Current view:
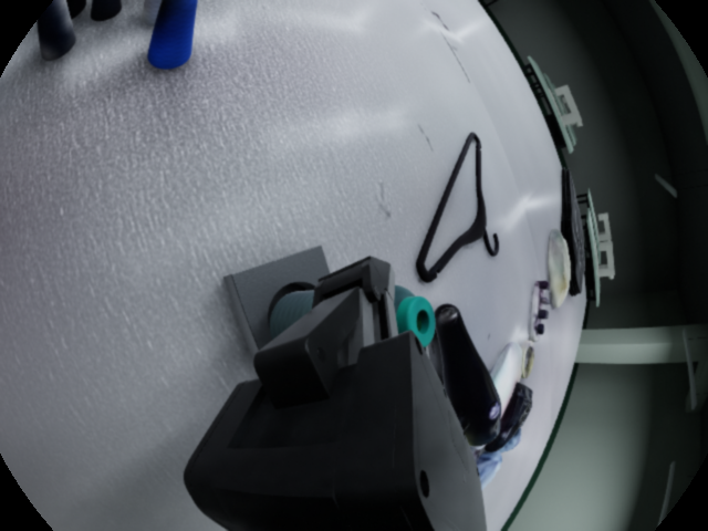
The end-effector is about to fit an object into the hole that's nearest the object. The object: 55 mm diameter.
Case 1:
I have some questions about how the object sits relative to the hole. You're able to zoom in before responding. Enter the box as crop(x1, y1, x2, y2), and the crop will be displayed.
crop(170, 220, 440, 490)
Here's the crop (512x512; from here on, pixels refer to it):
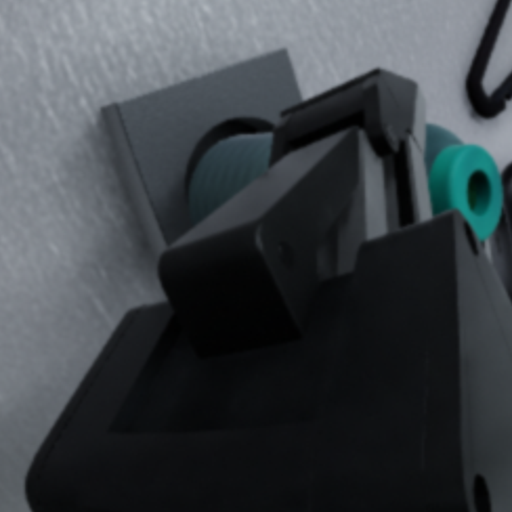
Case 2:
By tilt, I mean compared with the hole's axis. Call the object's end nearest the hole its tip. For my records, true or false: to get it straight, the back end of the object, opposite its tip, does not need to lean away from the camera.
True
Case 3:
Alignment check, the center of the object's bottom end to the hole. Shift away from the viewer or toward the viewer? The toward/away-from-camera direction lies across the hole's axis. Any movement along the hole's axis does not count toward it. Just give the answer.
away
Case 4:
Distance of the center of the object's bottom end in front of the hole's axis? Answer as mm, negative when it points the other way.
4.5
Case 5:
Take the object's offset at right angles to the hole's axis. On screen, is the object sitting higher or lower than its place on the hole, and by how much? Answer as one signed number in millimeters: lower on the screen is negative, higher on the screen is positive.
-8.0 mm
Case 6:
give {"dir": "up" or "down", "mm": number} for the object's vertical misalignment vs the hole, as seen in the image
{"dir": "down", "mm": 8.0}
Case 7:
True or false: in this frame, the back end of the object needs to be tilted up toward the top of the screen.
False
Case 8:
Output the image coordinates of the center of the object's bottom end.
(244, 201)
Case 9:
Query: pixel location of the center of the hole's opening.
(247, 183)
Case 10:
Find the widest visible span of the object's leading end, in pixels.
129 px
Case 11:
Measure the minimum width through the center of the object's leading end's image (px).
108 px
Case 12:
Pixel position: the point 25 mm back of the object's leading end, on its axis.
(280, 201)
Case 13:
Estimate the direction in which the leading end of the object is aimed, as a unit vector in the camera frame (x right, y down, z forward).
[-0.69, 0.18, 0.70]
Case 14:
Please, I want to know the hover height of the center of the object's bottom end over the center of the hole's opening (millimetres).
10.1 mm
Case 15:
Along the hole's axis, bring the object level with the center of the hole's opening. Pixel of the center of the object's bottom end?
(235, 198)
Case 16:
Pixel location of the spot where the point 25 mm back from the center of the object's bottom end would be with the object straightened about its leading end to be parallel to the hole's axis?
(272, 208)
